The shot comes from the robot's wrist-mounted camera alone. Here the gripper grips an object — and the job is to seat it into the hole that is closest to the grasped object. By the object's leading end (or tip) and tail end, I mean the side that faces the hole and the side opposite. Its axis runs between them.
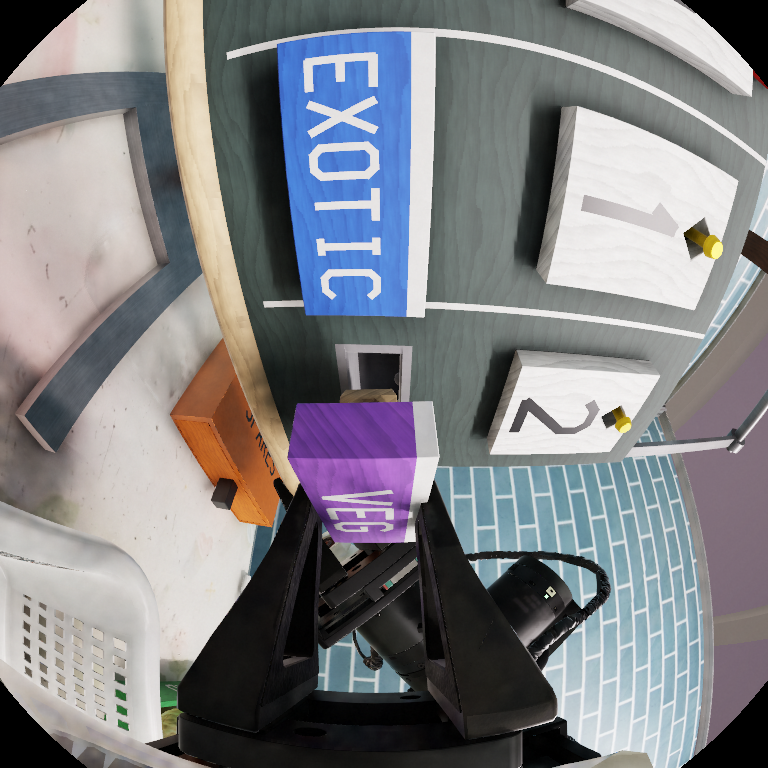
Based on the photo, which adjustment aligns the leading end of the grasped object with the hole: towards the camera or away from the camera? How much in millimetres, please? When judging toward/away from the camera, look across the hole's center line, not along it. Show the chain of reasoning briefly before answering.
Leading end at (371, 421), hole at (375, 394)
Gap along the axis ≈ 16.2 mm
Pushed straight in, it lands at (374, 390)
Its miss has a component of 3.2 px towards the camera
Scale that way ≈ 1.75 px/mm
Offset = 3.2 / 1.75 = 1.8 mm
Answer: Away, 1.8 mm

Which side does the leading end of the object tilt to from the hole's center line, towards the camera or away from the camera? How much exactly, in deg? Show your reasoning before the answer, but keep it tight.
If it were straight, the object would be seen about 50° from end-on
It's seen about 55° from end-on
Its tail end leans 55 - 50 = 5° away from the camera, so its leading end points towards the camera
Answer: Towards, 5°

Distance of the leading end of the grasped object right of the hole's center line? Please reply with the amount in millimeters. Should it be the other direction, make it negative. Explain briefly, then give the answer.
Leading end at (371, 421), hole at (375, 394)
Gap along the axis ≈ 16.2 mm
Pushed straight in, it lands at (374, 390)
Its miss has a component of 0.5 px left
Scale that way ≈ 2.47 px/mm
Offset = 0.5 / 2.47 = 0.2 mm
Answer: -0.2
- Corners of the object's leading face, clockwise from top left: (343, 388), (393, 387), (393, 447), (354, 448)
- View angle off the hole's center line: 45°
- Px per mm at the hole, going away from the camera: 1.7
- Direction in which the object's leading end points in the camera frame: [-0.01, -0.75, 0.66]
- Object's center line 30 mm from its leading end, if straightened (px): (363, 493)
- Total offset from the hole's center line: 1.9 mm
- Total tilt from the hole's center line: 7°
